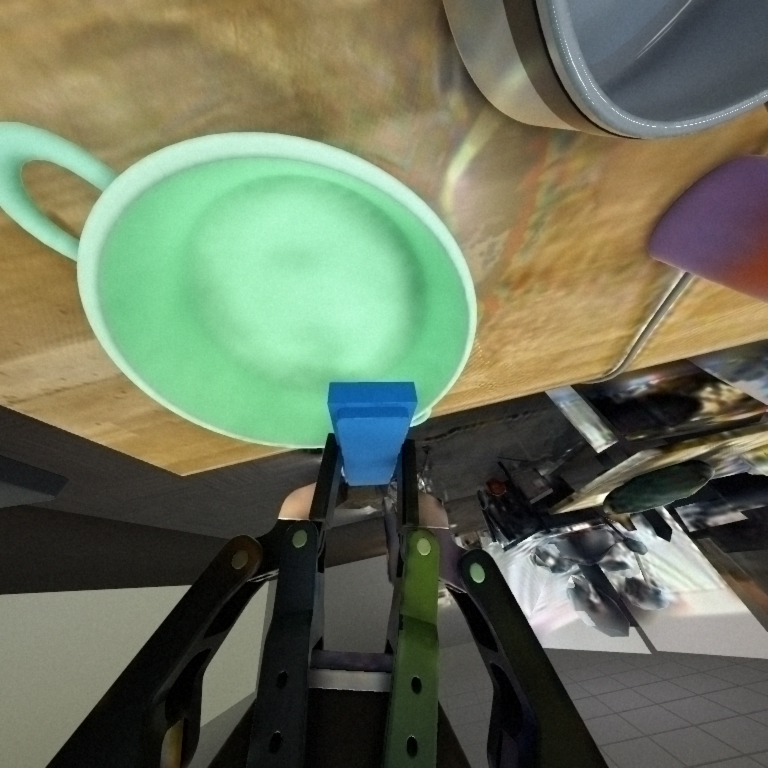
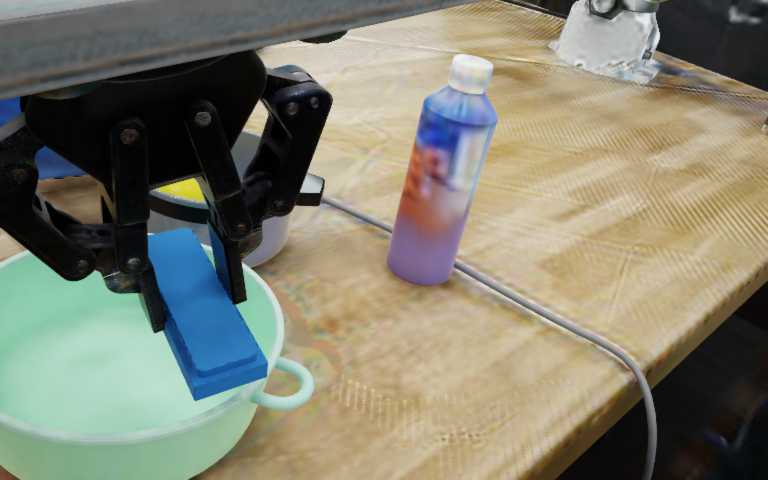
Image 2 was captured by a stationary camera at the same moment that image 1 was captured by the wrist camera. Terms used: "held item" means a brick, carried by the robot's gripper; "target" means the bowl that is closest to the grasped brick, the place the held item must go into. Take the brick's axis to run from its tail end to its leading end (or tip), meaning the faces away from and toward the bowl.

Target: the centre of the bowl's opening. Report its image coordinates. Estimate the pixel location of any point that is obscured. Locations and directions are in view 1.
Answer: [319, 372]

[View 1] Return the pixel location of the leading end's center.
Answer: [369, 436]

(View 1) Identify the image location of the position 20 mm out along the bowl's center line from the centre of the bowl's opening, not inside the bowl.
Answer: [318, 405]

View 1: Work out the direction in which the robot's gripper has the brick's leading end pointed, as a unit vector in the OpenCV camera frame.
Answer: [-0.06, -0.79, 0.61]

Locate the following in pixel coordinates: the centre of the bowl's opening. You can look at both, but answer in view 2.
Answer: [125, 316]

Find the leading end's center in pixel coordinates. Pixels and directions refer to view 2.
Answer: [193, 313]

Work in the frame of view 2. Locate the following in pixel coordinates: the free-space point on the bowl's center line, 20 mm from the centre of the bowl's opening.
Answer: [125, 283]

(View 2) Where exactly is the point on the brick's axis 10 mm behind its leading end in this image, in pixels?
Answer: [193, 297]

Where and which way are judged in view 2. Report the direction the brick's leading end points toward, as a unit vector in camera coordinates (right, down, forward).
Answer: [-0.15, 0.77, 0.62]

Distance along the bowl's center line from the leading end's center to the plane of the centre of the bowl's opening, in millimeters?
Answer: 20.2 mm

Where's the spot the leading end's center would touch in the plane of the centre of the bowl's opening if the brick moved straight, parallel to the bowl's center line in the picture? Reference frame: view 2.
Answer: [191, 346]

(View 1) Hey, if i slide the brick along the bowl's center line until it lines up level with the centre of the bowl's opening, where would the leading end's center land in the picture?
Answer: [365, 406]

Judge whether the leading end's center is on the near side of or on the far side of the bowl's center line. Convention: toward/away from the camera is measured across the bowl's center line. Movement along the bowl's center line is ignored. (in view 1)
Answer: far side

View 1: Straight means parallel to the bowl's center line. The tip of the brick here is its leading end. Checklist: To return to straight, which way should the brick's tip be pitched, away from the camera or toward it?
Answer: The tip should be pitched 5° away from the camera.

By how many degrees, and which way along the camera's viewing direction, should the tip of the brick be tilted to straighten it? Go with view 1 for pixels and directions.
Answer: 5° away from the camera

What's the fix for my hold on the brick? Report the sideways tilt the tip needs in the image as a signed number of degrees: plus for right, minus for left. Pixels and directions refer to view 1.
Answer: -6°
